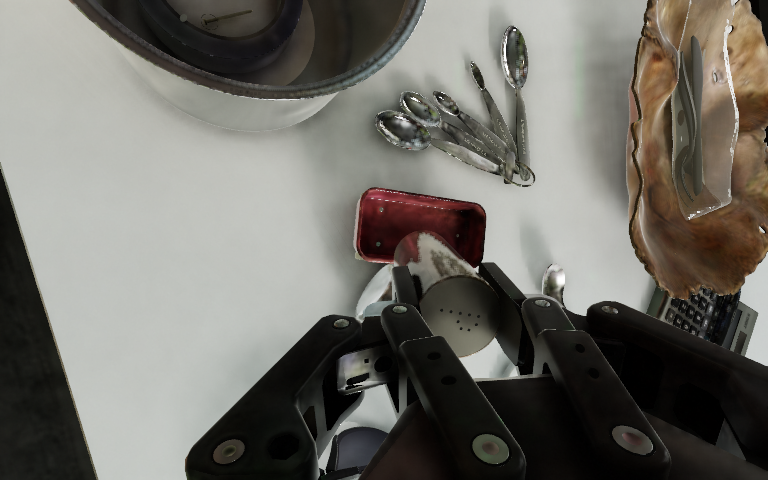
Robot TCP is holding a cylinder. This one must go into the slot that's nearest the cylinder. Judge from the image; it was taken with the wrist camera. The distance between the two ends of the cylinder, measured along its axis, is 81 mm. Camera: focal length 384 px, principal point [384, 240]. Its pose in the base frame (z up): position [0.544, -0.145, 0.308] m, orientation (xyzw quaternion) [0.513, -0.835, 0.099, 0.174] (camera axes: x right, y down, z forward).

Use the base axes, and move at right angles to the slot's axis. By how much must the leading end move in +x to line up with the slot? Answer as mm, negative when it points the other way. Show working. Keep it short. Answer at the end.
Move down in the image ≈ -17.3 mm, along [-0.87, 0.49, 0.00]
Move away from the camera ≈ 23.3 mm, along [-0.49, -0.87, 0.00]
x: -17.3 × -0.87 + 23.3 × -0.49 = 3.6 mm
Final answer: +3.6

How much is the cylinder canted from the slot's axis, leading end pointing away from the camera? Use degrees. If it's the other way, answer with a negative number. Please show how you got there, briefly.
Leading end at [422, 258]
50 mm back along its center line: [441, 288]
If it were straight, that would be at [476, 264]
The difference has a component of 29.3 px towards the camera
At about 1.89 px/mm, that's 29.3 / 1.89 = 15.5 mm
Its back end leans asin(15.5 / 50) = 18° that way, so its leading end points away from the camera
Final answer: +18

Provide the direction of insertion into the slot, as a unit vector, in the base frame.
[0.00, 0.00, -1.00]

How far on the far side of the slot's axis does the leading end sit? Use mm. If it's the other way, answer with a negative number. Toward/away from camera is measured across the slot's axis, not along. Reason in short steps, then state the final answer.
Leading end at [422, 258], slot at [426, 230]
Gap along the axis ≈ 37.5 mm
Pushed straight in, it lands at [394, 255]
Its miss has a component of 31.0 px towards the camera
Scale that way ≈ 1.33 px/mm
Offset = 31.0 / 1.33 = 23.3 mm
Final answer: -23.3

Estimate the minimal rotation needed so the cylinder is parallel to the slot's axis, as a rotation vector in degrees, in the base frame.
[22, 3, 0]

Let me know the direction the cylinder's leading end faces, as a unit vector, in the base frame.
[0.05, -0.38, -0.92]

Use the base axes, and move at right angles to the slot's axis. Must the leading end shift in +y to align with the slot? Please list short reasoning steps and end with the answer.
Move down in the image ≈ -17.3 mm, along [-0.87, 0.49, 0.00]
Move away from the camera ≈ 23.3 mm, along [-0.49, -0.87, 0.00]
y: -17.3 × 0.49 + 23.3 × -0.87 = -28.7 mm
Final answer: No

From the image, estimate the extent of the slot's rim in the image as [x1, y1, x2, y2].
[358, 188, 485, 267]

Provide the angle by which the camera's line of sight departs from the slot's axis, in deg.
29 degrees

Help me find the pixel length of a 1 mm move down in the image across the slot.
1.5

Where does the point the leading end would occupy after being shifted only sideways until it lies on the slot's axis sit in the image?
[458, 229]

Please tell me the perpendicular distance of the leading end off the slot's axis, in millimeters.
29.0 mm

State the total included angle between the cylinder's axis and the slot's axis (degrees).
22 degrees
